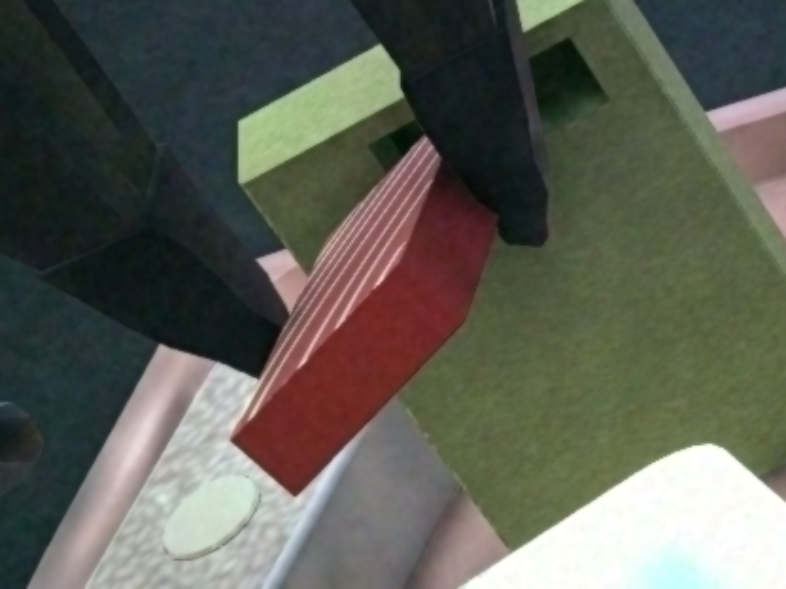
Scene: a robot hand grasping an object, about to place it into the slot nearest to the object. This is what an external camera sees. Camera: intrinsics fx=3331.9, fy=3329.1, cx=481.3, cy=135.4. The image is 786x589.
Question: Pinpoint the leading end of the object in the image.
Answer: (426, 186)

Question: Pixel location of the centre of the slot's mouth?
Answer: (488, 123)

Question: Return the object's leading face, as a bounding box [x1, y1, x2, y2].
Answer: [326, 83, 527, 287]

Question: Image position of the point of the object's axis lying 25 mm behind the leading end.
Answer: (401, 245)

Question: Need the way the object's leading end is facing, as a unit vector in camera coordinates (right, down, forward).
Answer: [0.10, -0.26, 0.96]

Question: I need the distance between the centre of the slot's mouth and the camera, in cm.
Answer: 41.1 cm

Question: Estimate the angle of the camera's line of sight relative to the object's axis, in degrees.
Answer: 17.5°

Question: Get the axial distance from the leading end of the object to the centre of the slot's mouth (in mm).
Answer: 3.3 mm

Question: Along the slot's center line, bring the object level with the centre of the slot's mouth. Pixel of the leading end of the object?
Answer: (425, 172)

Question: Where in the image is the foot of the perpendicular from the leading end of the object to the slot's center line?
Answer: (490, 136)

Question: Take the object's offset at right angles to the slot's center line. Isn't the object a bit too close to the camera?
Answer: No

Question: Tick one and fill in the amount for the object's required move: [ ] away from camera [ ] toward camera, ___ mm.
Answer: Toward camera, 6.0 mm

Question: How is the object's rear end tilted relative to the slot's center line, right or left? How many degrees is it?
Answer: Left, 7.8°

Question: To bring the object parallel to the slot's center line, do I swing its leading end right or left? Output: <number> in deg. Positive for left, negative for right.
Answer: +7.8

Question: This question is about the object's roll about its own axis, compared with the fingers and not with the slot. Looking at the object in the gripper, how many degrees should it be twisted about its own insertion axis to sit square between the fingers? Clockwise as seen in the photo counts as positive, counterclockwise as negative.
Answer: 17.5°

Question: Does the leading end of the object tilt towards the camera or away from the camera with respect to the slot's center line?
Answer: Away

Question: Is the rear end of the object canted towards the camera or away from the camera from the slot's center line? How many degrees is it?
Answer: Towards, 15.6°

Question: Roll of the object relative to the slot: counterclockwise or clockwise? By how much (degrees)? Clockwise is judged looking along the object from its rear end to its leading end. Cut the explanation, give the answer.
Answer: Counterclockwise, 18.4°

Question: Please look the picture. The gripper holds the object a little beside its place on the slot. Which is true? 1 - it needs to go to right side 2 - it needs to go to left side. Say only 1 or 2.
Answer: 1

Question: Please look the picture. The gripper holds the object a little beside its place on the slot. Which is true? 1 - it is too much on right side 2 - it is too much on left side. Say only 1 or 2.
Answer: 2

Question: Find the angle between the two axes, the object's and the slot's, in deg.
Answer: 17.4°
